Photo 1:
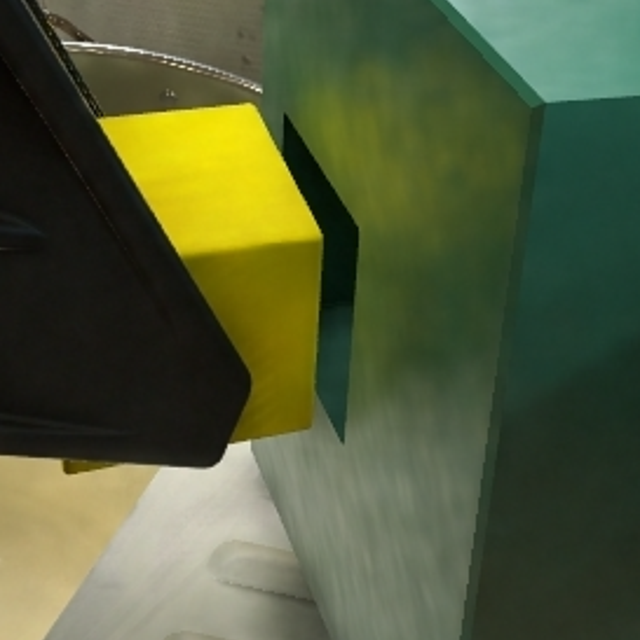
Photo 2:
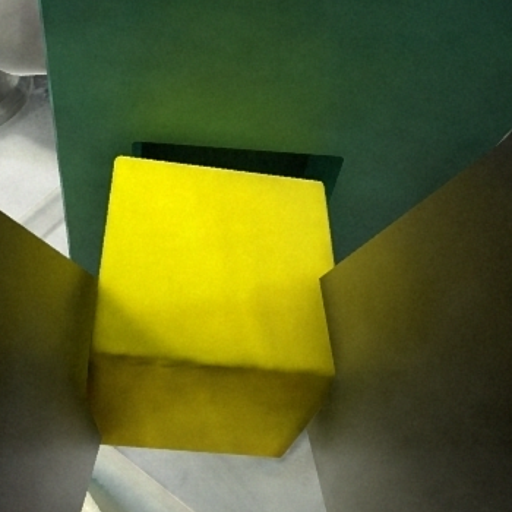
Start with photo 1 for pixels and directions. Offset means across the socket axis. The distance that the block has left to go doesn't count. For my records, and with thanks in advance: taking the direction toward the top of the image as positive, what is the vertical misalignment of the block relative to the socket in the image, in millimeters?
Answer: +1.8 mm

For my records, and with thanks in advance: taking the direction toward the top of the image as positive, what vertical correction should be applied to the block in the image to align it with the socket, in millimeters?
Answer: -1.8 mm

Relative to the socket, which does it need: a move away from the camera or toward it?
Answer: toward

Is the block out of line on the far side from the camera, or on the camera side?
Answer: On the far side from the camera, 3.2 mm.

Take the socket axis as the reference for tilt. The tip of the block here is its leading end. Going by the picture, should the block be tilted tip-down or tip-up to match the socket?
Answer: tip-down
